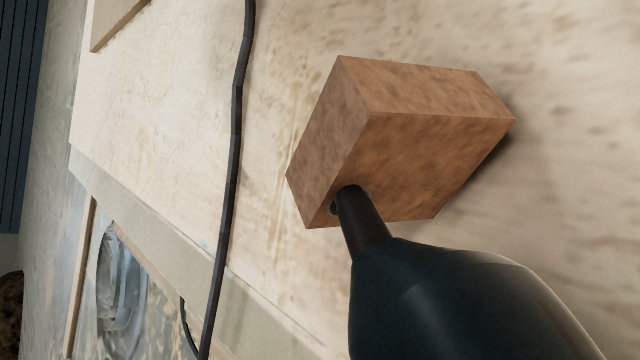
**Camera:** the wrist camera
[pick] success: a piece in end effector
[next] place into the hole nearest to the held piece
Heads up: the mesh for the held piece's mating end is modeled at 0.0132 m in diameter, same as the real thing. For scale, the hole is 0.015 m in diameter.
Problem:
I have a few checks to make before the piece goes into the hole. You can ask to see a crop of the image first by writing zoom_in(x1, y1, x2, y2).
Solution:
zoom_in(220, 100, 440, 320)
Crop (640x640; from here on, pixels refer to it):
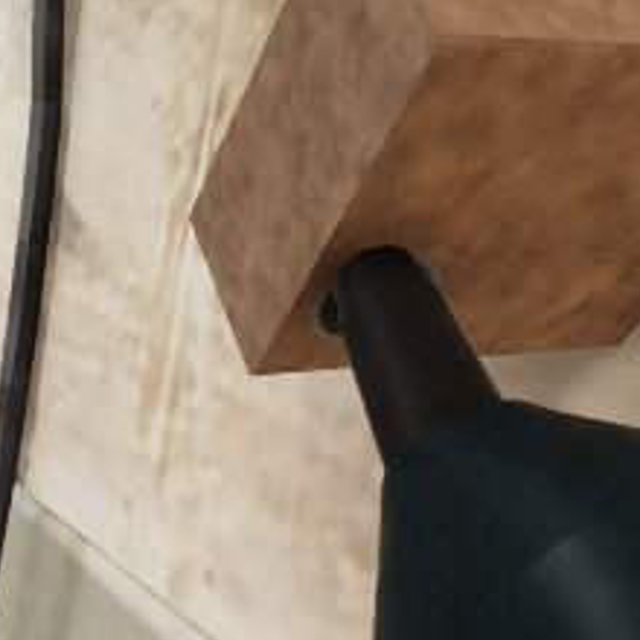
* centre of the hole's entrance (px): (375, 299)
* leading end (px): (374, 274)
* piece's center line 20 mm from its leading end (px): (434, 411)
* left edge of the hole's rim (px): (319, 325)
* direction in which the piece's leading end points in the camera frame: [-0.28, -0.71, 0.64]
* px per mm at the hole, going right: 8.3
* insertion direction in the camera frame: [-0.33, -0.76, 0.57]
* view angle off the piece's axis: 53 degrees

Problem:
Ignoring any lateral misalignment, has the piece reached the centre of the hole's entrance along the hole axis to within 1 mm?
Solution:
yes
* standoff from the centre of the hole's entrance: 0.5 mm
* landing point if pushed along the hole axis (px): (372, 271)
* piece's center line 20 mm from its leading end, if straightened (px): (441, 417)

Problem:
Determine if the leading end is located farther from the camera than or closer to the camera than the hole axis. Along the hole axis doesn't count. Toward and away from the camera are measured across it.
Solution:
closer

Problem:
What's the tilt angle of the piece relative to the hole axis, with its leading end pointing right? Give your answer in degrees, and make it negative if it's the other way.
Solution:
+1

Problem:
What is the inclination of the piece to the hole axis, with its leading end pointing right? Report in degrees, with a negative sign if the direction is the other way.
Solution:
+1

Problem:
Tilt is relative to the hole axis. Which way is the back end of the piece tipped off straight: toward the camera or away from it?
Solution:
The back end is tipped toward the camera.
